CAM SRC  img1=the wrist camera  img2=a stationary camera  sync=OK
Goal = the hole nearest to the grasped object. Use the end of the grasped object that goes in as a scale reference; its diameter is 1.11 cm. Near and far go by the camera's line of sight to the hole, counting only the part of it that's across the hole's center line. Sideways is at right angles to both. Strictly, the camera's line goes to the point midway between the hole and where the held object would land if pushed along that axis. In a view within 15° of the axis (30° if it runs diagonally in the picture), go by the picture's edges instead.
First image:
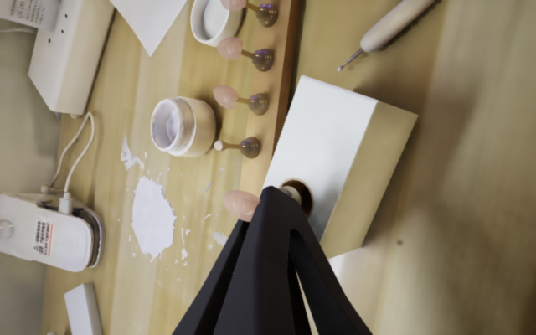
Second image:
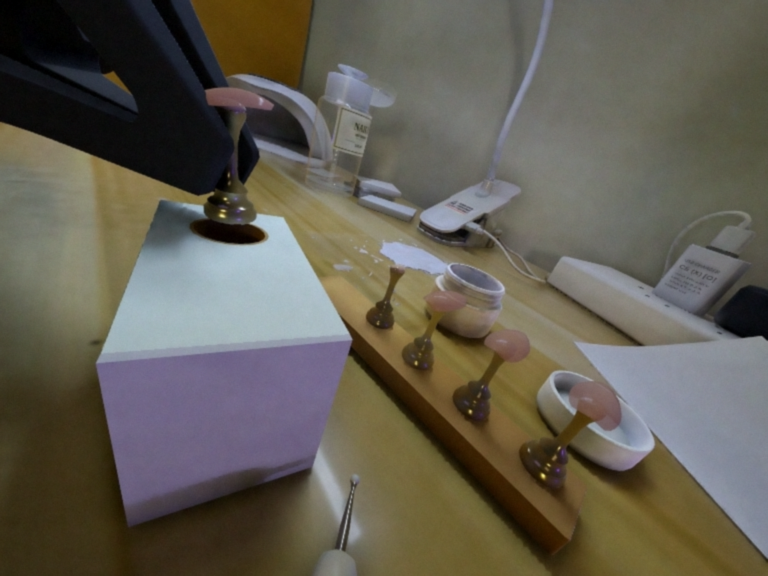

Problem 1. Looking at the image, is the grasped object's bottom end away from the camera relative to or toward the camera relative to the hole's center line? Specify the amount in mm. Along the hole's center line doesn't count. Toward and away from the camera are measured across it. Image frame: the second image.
0.2 mm toward
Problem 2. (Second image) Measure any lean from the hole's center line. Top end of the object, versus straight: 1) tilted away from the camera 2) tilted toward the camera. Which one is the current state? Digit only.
2
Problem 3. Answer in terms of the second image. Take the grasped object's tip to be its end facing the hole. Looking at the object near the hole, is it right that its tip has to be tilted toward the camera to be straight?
Yes
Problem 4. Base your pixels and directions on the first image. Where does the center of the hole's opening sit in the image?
(293, 201)
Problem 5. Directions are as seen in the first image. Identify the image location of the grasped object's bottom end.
(288, 202)
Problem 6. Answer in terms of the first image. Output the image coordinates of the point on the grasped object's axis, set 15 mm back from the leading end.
(262, 204)
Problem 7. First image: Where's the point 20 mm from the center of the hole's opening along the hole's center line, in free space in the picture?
(257, 205)
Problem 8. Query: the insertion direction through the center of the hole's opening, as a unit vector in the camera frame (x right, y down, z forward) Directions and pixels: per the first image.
[0.64, 0.01, 0.77]
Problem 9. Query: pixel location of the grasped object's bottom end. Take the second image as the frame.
(230, 215)
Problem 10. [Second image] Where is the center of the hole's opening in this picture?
(231, 230)
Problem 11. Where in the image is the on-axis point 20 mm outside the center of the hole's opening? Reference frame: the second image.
(236, 144)
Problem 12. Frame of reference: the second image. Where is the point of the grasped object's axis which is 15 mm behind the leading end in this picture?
(231, 149)
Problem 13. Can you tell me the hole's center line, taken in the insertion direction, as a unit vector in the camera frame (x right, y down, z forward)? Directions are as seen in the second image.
[-0.29, 0.85, 0.43]
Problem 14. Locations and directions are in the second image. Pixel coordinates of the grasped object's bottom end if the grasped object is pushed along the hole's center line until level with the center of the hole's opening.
(230, 230)
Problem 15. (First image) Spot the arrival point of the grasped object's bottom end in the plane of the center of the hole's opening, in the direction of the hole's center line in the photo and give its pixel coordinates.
(294, 201)
